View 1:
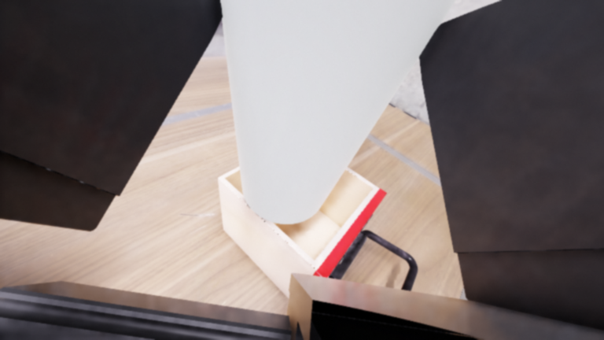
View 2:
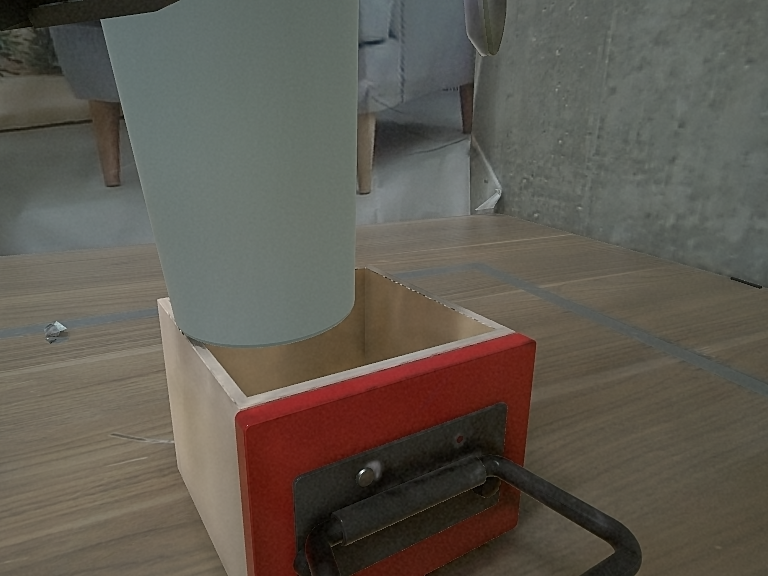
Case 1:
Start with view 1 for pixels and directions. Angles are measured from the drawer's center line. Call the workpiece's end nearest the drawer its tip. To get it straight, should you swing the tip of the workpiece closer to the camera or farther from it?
closer

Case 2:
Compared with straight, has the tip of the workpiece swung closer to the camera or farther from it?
farther

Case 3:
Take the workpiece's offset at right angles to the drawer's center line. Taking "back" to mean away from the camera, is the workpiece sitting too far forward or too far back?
too far forward

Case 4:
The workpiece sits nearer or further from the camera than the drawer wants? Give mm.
Nearer, 15.7 mm.

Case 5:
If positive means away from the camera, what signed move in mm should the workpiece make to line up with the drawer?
+15.7 mm

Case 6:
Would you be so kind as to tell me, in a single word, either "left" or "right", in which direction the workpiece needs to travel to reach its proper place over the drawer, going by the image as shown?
right
